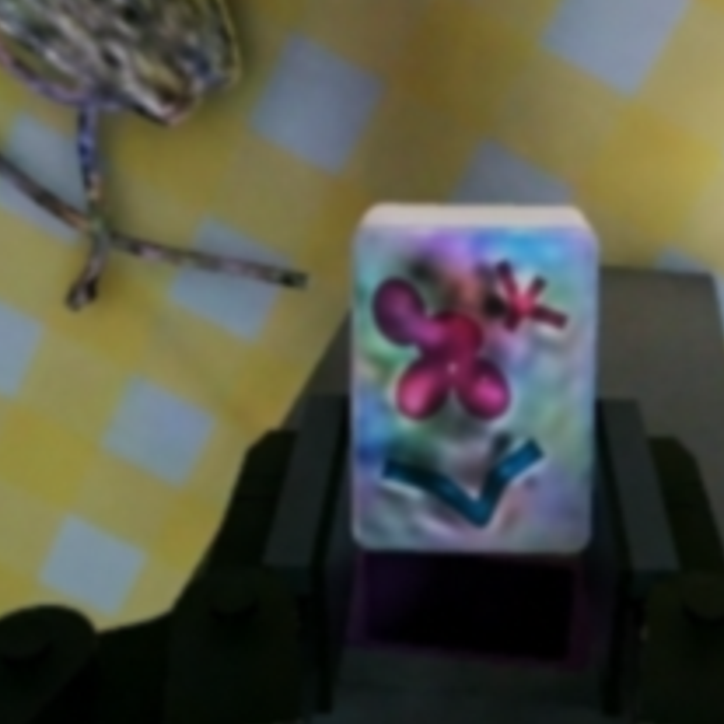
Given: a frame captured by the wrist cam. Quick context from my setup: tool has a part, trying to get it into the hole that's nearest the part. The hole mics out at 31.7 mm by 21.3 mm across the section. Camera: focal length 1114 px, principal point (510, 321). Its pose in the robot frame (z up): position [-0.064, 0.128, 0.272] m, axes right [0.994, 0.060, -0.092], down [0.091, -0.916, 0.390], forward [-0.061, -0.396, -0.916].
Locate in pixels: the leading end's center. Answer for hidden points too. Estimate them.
(470, 523)
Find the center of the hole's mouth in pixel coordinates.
(462, 600)
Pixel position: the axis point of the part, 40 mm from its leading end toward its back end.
(480, 234)
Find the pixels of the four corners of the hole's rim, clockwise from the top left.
(368, 545), (576, 567), (570, 663), (334, 636)
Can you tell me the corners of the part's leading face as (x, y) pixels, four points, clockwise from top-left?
(366, 492), (574, 497), (589, 558), (352, 554)
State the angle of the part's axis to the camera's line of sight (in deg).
66°
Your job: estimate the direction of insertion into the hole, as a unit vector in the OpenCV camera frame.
[-0.06, 0.92, 0.40]
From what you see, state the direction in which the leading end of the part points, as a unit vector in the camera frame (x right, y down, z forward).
[-0.04, 0.97, 0.24]
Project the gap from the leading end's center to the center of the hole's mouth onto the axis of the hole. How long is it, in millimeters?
13 mm
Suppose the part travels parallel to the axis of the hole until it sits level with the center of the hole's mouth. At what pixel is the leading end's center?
(466, 601)
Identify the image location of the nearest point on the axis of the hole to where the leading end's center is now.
(466, 522)
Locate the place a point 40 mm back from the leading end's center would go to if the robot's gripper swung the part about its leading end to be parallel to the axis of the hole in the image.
(485, 248)
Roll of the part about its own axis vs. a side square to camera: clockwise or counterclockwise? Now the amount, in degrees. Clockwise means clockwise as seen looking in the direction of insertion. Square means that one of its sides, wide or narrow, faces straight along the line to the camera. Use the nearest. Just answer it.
counterclockwise, 1°
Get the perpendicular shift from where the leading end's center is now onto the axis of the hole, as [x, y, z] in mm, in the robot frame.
[-0.6, 0.0, -0.2]
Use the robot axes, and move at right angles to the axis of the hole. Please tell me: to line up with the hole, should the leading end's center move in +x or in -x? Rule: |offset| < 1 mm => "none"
none
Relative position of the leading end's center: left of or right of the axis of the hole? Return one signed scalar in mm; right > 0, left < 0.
1
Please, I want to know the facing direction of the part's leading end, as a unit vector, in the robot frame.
[0.04, -0.99, 0.17]
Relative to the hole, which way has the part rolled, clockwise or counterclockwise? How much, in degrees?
counterclockwise, 7°
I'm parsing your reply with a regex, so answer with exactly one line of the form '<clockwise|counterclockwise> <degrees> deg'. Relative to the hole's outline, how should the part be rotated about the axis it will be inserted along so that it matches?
clockwise 7 deg
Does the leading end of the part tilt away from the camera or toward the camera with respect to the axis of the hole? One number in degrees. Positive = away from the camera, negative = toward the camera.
-10
